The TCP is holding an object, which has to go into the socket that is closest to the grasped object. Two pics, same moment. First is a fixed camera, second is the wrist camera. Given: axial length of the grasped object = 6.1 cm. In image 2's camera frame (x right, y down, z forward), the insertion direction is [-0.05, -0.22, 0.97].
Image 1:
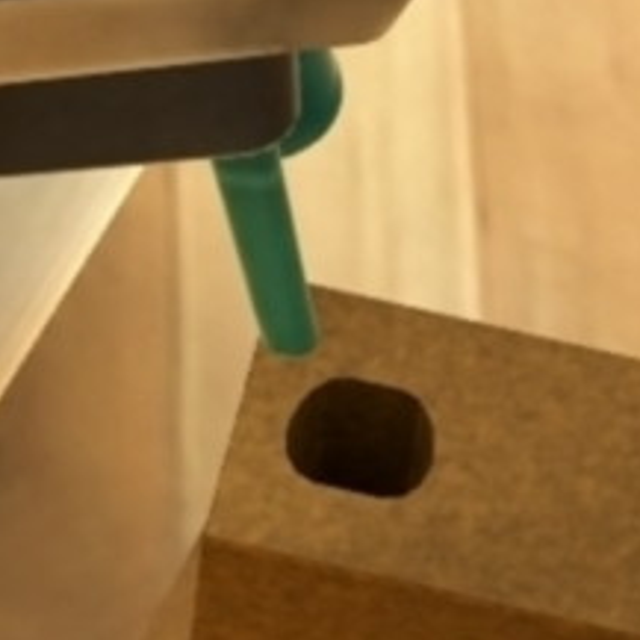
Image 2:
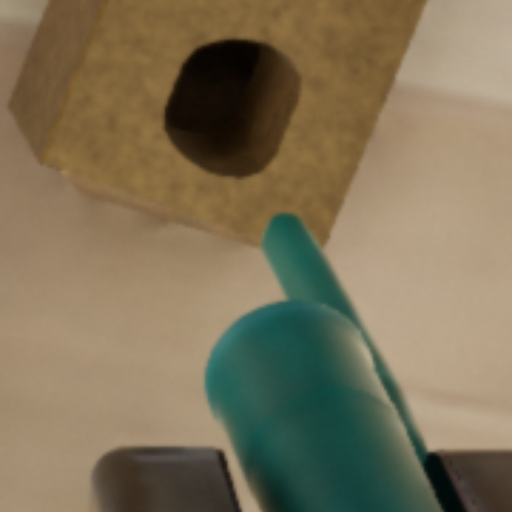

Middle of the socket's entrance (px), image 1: (362, 436)
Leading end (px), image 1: (293, 348)
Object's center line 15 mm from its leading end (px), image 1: (264, 227)
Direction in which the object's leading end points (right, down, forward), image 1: [0.13, 0.54, 0.83]
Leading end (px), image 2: (279, 229)
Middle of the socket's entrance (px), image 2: (231, 106)
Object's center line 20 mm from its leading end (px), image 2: (349, 373)
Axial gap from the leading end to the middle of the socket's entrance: 0.0128 m
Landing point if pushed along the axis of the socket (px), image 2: (241, 183)
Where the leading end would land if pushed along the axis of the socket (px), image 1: (280, 454)

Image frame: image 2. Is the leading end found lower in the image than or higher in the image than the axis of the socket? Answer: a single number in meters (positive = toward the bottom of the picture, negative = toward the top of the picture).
0.0056

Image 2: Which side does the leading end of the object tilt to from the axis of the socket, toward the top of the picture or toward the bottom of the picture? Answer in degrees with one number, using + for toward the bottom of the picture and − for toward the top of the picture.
-11

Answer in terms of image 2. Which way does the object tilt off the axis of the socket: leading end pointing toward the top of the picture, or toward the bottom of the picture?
Up
